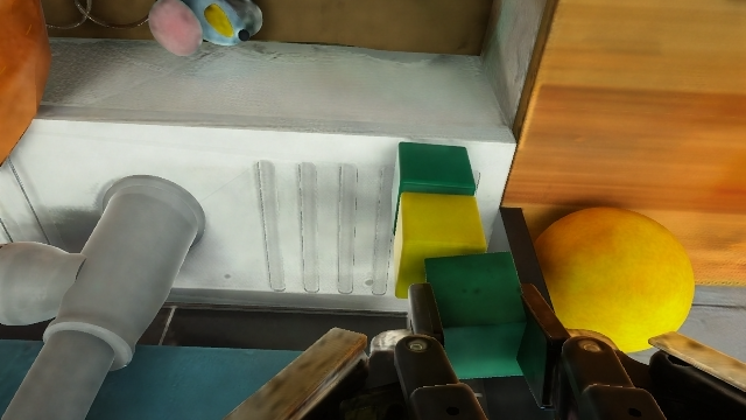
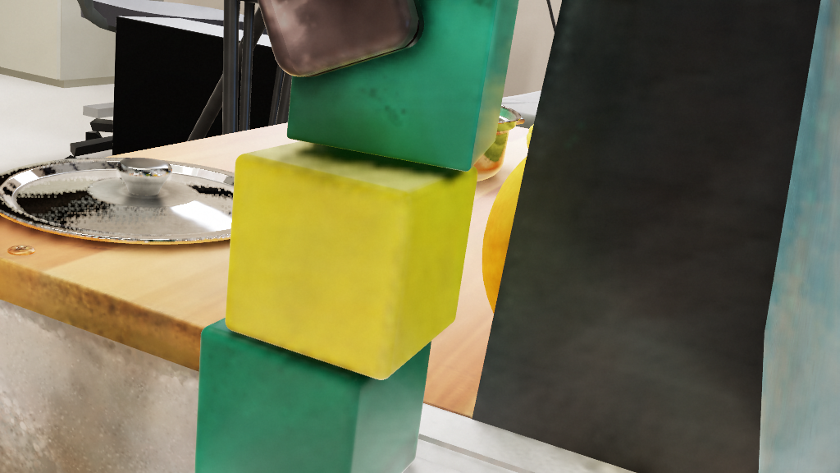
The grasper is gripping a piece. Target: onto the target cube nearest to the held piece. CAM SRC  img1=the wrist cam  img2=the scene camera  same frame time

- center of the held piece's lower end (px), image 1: (467, 282)
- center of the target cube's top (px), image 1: (439, 275)
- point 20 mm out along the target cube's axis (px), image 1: (444, 321)
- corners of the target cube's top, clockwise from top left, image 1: (403, 244), (487, 248), (471, 303), (394, 300)
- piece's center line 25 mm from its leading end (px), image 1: (478, 341)
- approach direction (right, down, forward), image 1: [0.01, -0.65, 0.76]
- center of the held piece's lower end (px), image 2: (398, 141)
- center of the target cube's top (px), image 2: (364, 158)
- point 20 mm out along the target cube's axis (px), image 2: (380, 29)
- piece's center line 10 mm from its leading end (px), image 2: (406, 81)
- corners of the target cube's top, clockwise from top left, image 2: (232, 150), (330, 130), (482, 165), (410, 195)
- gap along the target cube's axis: 1.7 mm
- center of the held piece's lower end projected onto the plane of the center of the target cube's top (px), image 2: (397, 151)
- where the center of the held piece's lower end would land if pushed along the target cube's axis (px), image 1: (466, 278)
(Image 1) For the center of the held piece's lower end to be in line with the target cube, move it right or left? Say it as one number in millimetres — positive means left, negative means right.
+9.6
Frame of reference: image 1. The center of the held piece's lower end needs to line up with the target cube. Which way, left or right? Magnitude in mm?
left, 9.6 mm
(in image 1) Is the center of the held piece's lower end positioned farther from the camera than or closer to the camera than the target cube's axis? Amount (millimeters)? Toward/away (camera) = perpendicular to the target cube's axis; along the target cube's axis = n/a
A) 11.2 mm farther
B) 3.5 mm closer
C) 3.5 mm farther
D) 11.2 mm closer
C
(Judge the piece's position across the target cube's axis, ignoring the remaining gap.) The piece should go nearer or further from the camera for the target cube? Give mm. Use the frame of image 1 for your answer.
Nearer, 3.5 mm.
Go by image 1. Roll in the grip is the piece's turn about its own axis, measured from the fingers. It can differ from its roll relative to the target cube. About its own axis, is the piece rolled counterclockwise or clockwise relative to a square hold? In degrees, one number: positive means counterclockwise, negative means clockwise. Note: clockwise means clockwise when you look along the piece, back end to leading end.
+6.7
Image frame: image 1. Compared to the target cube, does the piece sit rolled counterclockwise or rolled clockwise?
counterclockwise
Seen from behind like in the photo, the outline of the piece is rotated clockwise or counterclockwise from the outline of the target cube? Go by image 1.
counterclockwise
